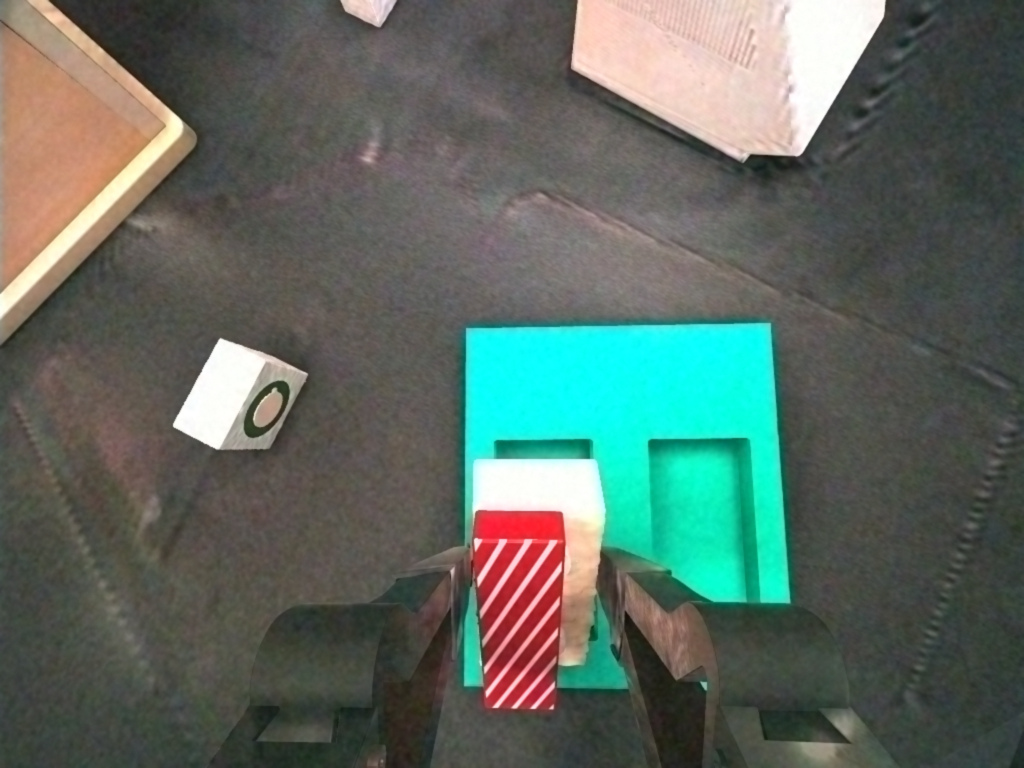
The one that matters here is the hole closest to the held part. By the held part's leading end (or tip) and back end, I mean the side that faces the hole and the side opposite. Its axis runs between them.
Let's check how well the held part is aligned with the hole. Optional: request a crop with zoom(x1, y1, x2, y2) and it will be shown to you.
zoom(380, 360, 760, 740)
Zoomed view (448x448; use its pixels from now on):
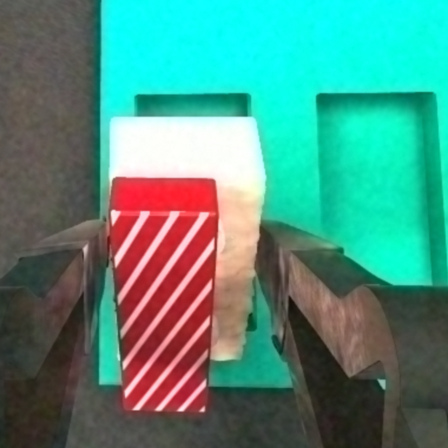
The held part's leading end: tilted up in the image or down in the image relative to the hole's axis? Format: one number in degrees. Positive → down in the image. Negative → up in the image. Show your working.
Leading end at [180, 213]
30 mm back along its center line: [181, 313]
If it were straight, that would be at [179, 239]
The difference has a component of 83.0 px down in the image
At about 4.51 px/mm, that's 83.0 / 4.51 = 18.4 mm
Its back end leans asin(18.4 / 30) = 38° that way, so its leading end points up in the image
So: -38
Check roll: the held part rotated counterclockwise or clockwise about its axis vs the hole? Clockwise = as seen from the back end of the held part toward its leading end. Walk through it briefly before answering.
Across its leading end, its midline runs from [116, 211] to [244, 214]
Matched to the hole, that would run from [116, 213] to [245, 213]
So it's rolled about 2° clockwise
So: clockwise
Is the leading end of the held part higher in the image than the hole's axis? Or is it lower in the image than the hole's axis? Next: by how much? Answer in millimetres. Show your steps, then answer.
Leading end at [180, 213], hole at [193, 209]
Gap along the axis ≈ 22.9 mm
Pushed straight in, it lands at [181, 198]
Its miss has a component of 10.4 px up in the image
Scale that way ≈ 3.23 px/mm
Offset = 10.4 / 3.23 = 3.2 mm
So: 3.2 mm higher
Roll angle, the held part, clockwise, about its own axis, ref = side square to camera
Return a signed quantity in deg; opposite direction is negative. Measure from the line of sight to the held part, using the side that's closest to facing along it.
2
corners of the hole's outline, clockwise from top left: [134, 93], [251, 93], [257, 332], [134, 330]
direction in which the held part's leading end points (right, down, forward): [0.03, -0.51, 0.86]
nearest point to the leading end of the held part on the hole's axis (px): [195, 225]
